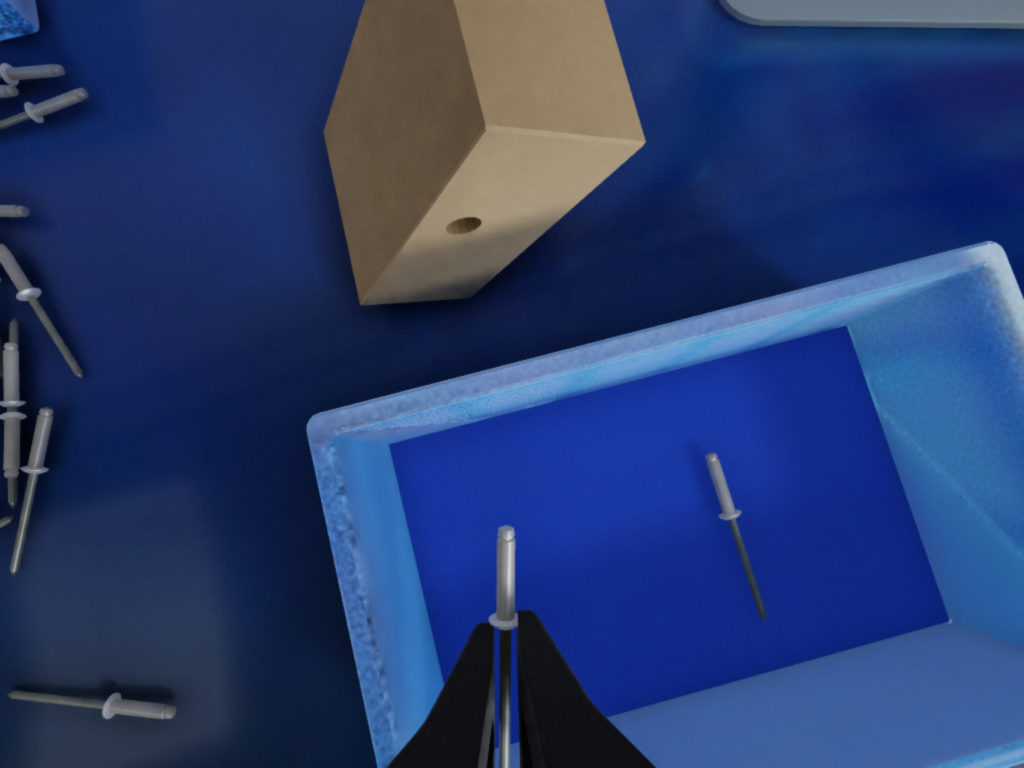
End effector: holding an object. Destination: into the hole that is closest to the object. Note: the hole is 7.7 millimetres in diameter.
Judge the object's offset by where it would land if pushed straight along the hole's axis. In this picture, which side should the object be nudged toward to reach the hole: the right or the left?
It should be nudged toward the right.
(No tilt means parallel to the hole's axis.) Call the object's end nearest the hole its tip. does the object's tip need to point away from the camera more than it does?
yes
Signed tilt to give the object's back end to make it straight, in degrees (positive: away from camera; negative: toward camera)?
-12°
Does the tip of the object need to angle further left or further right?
Further left
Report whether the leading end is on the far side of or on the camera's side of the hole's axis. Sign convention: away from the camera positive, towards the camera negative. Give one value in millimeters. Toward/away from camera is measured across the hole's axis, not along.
-7.6
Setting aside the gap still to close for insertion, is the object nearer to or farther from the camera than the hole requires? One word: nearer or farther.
nearer
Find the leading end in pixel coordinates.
[506, 525]
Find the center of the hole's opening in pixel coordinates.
[463, 225]
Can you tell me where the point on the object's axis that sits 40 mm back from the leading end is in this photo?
[504, 739]
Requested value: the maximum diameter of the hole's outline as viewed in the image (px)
37 px
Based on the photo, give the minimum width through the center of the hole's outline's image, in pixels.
15 px
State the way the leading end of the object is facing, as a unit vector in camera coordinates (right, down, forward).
[0.01, -1.00, -0.06]
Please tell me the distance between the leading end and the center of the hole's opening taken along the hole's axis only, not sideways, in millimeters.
60.2 mm
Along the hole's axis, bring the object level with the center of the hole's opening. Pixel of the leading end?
[433, 216]
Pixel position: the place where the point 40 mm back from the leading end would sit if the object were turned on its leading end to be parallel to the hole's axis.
[561, 758]
